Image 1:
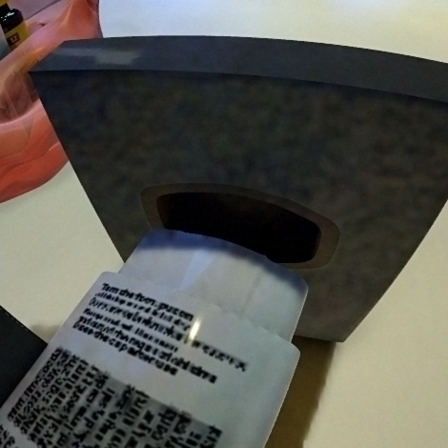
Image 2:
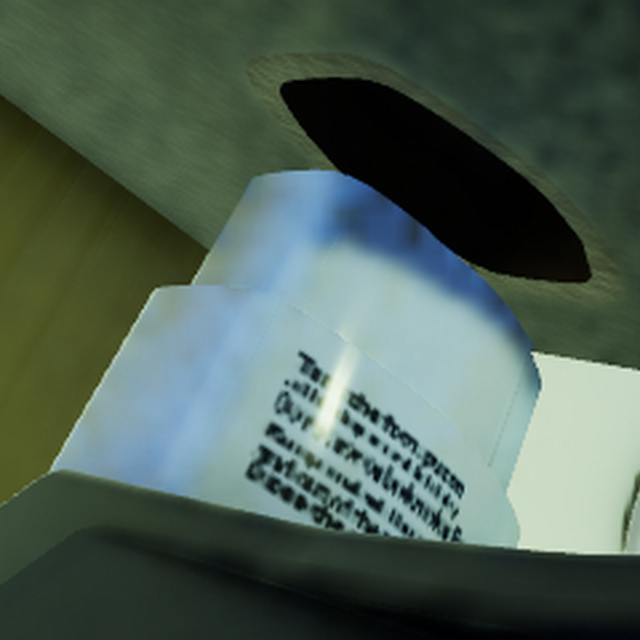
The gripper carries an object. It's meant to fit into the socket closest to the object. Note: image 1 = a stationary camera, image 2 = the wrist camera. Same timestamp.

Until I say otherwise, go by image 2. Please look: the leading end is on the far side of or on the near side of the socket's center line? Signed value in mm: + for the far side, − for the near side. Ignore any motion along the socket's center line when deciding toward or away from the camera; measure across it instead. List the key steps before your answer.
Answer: Image 2: leading end at (398, 289), socket at (439, 187)
Image 1: leading end at (222, 273), socket at (236, 230)
Let g be the gap along the axis, d the offset away from image 2's camera, and s the offset to the right in image 2
s ≈ 0.3 mm
In image 2 it looks 11.6 mm out along the axis: 0.93 g + 0.36 d = 11.6
In image 1 it looks 0.1 mm across the axis (right is positive): 0.81 d + 0.59 s = 0.1
Solving: g = 12.5 mm, d = -0.1 mm
Answer: -0.1
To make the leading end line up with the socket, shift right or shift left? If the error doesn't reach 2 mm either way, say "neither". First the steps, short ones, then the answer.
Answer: Leading end at (398, 289), socket at (439, 187)
Gap along the axis ≈ 12.4 mm
Pushed straight in, it lands at (441, 187)
Its miss has a component of 2.4 px right
Scale that way ≈ 9.13 px/mm
Offset = 2.4 / 9.13 = 0.3 mm
Answer: neither
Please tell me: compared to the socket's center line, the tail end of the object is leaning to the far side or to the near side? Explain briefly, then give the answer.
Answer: If it were straight, the object would be seen about 74° from end-on
It's seen about 65° from end-on
Its tail end leans 74 - 65 = 9° to the near side, so its leading end points to the far side
Answer: Near side
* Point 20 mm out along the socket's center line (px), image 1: (212, 302)
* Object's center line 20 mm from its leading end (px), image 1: (183, 346)
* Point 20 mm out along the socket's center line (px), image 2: (368, 354)
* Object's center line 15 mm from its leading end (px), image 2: (342, 417)
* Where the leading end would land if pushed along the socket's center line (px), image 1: (236, 230)
